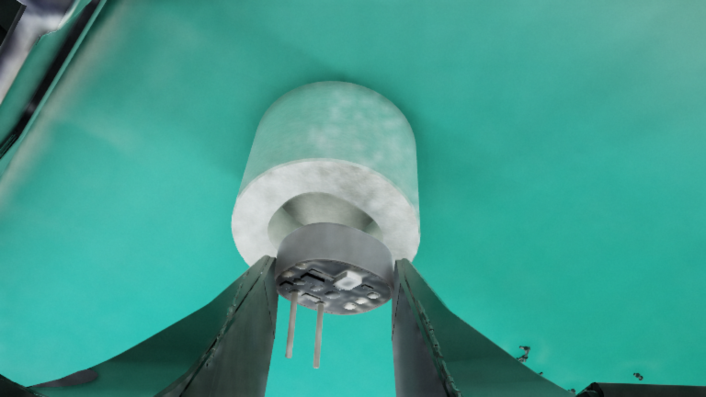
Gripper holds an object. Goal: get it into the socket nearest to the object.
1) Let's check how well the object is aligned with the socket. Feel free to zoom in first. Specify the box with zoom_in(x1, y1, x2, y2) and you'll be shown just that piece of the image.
zoom_in(150, 77, 470, 397)
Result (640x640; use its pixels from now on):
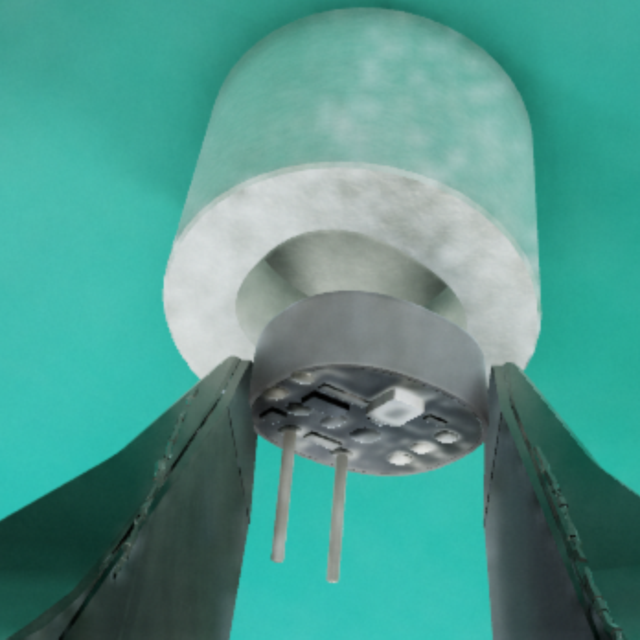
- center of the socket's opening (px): (351, 319)
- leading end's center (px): (371, 346)
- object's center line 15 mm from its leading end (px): (364, 461)
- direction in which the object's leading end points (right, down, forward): [0.04, -0.82, 0.57]
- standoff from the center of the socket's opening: 0.0074 m
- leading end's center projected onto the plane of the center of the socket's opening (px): (375, 305)
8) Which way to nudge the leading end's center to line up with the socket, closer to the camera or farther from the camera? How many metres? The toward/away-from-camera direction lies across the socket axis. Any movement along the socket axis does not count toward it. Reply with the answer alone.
0.0027 m farther
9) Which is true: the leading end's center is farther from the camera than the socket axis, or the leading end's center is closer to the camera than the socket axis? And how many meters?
0.0027 m closer
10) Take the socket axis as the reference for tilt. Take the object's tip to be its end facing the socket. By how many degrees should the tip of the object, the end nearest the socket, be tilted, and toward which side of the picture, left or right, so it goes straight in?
2° to the right
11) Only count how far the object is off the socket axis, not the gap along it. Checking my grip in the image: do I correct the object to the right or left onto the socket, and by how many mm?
Left, 2.9 mm
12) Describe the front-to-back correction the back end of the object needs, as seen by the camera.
Leaning toward the camera
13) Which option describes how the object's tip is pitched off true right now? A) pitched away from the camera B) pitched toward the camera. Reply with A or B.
B
